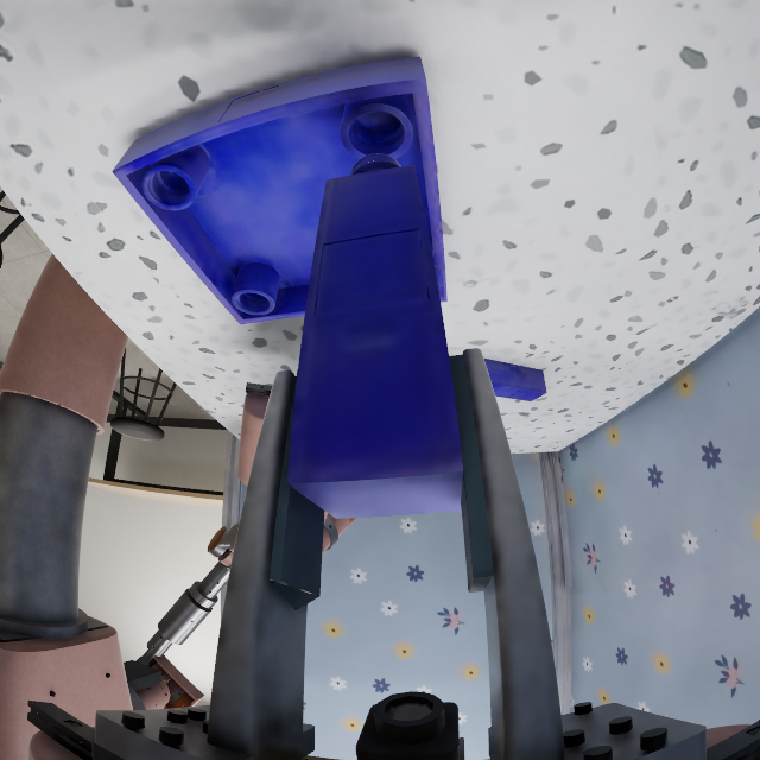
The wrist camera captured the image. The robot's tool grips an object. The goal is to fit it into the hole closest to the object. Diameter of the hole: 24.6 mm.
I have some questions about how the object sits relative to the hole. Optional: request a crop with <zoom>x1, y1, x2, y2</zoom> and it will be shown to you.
<zoom>170, 10, 490, 330</zoom>
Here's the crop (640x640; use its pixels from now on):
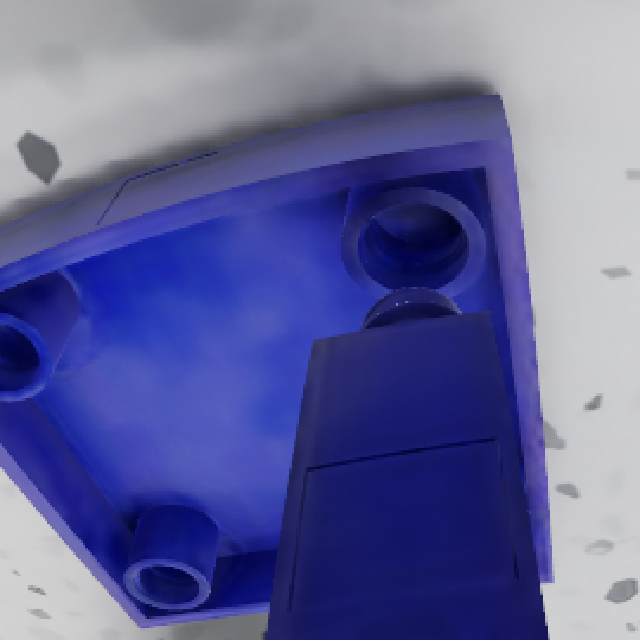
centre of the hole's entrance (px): [413, 249]
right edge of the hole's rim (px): [469, 251]
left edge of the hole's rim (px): [356, 249]
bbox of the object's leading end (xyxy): [362, 285, 465, 371]
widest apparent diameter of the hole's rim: 113 px
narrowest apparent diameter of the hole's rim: 91 px
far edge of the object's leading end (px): [413, 371]
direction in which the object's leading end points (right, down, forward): [-0.02, -0.85, 0.53]
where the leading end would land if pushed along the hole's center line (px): [415, 262]
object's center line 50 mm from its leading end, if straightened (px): [410, 510]
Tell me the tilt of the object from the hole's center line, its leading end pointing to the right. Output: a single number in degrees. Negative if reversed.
-1
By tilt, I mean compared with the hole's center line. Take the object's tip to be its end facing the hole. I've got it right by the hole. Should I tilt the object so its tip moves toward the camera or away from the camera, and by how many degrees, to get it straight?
Tip toward the camera, 8°
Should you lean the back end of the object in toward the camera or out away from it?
away
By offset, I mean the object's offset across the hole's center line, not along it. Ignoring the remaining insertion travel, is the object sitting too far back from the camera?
Yes.
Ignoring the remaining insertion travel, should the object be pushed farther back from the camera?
No.
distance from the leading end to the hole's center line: 4 mm
